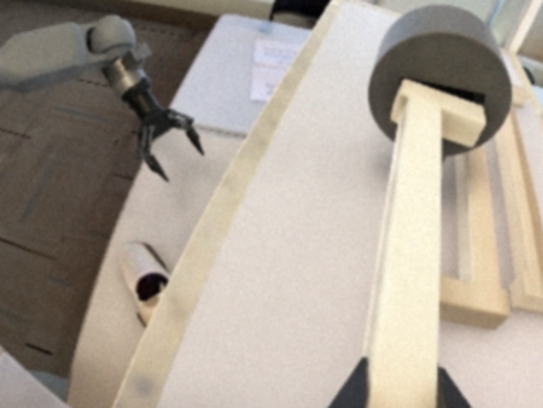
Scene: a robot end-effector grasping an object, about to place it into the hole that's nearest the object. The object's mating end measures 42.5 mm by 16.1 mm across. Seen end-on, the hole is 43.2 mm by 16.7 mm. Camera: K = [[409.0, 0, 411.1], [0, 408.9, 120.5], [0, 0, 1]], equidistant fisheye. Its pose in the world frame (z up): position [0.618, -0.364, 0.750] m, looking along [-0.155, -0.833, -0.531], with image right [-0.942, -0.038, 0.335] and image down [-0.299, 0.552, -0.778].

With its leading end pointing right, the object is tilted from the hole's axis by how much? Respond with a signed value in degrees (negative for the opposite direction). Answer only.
1
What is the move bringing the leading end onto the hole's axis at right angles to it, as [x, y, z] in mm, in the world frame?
[0.1, 0.0, 2.5]
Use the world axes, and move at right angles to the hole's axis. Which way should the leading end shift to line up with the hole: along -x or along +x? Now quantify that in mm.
0.1 mm +x
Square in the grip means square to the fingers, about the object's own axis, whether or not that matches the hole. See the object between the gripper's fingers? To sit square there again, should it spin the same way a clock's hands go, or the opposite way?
It should spin the opposite way to a clock's hands, by 11°.
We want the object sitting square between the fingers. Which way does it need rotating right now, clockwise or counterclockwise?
It needs rotating counterclockwise, by 11°.
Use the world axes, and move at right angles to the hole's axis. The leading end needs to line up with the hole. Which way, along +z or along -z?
+z
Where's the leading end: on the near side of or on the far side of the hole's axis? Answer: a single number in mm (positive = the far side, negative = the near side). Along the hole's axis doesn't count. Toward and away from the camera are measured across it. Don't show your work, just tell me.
2.3
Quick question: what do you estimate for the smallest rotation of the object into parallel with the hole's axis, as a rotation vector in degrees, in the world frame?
[0, 0, 1]
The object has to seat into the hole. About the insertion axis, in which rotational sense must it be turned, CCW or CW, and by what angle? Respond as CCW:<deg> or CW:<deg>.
CCW:8
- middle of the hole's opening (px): [440, 100]
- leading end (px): [438, 104]
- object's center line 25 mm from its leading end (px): [437, 133]
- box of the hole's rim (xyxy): [394, 76, 486, 122]
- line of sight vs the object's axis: 31°
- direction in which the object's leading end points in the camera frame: [0.07, -0.55, 0.84]
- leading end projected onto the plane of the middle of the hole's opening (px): [438, 104]
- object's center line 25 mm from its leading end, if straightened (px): [438, 133]
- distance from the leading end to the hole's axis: 2.5 mm
